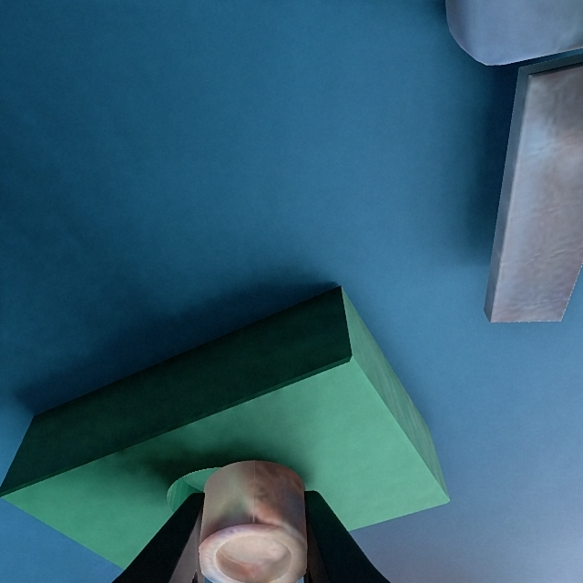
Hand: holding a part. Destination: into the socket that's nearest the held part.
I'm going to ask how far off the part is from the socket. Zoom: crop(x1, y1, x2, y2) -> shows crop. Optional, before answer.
crop(100, 223, 460, 583)
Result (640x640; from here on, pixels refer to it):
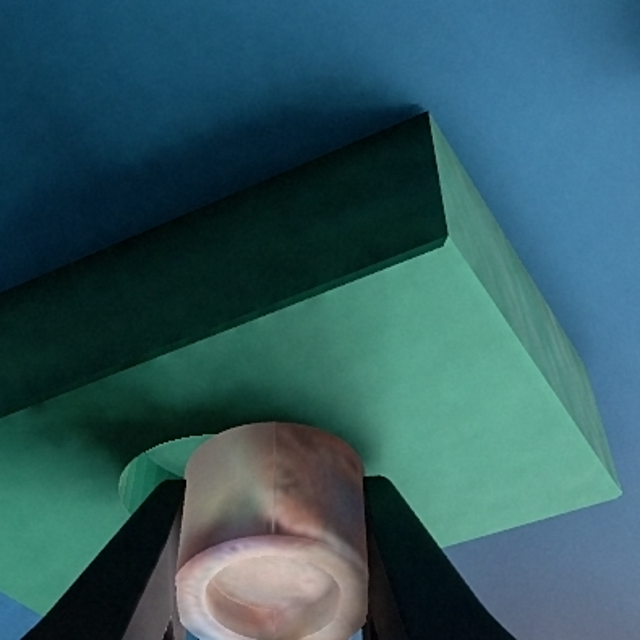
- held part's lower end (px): (275, 480)
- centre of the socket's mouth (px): (228, 496)
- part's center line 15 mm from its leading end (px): (271, 602)
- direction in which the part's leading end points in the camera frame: [-0.03, -0.54, 0.84]
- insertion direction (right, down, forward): [-0.02, -0.61, 0.79]
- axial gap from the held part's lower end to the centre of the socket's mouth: 1 mm
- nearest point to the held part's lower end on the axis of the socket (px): (228, 504)
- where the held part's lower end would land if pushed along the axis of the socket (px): (275, 471)

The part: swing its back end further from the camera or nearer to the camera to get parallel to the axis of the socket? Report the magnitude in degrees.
further, 5.2°

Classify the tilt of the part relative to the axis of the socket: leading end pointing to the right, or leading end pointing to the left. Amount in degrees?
left, 0.1°

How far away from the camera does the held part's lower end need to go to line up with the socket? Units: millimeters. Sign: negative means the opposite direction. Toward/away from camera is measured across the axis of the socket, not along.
6

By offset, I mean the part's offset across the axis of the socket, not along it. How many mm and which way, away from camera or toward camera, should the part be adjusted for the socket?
6 mm away from the camera.
